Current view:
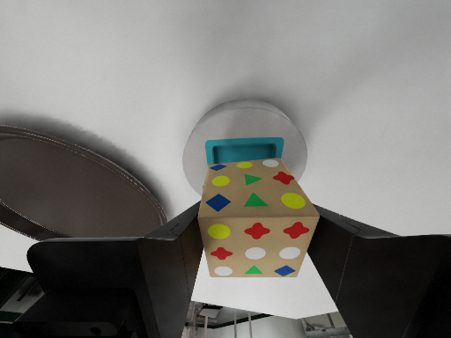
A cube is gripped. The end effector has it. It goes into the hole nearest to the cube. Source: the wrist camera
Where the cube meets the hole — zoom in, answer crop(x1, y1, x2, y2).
crop(130, 130, 310, 310)
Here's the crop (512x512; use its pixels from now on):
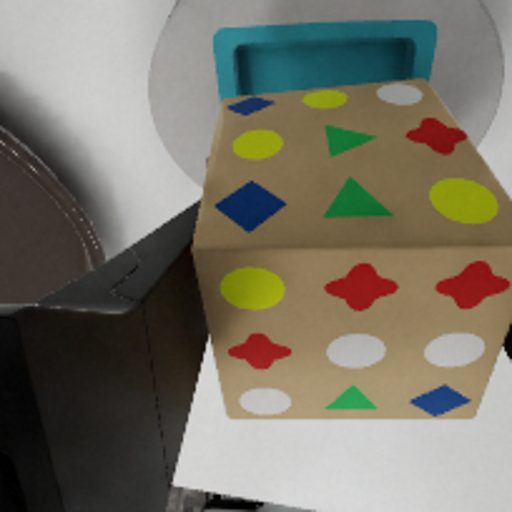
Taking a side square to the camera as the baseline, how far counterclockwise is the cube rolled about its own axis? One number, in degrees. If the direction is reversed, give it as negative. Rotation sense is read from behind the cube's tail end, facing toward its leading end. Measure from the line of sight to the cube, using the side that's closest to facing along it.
-4
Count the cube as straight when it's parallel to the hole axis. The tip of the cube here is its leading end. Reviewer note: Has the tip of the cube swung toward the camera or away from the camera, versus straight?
The tip has swung 7° away from the camera.
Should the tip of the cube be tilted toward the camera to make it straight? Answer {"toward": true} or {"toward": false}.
{"toward": true}
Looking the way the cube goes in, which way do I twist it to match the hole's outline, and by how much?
Clockwise, 3°
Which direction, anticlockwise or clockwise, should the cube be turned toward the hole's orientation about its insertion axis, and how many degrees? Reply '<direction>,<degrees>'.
clockwise,3
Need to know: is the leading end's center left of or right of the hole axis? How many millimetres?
0 mm
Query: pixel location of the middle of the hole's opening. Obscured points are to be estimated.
(321, 114)
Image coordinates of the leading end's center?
(327, 167)
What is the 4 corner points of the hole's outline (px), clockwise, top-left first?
(227, 44), (418, 34), (397, 171), (247, 177)
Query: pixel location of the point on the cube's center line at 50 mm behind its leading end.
(351, 319)
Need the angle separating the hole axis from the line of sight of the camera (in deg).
38 degrees
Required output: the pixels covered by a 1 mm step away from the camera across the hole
2.2
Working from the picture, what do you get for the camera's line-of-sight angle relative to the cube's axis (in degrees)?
38 degrees
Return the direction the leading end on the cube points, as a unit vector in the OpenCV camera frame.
[0.02, -0.50, 0.87]
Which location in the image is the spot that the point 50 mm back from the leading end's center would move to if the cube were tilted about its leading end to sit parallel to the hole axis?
(348, 335)
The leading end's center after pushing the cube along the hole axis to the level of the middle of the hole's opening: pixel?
(321, 116)
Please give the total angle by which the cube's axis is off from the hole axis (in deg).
7 degrees
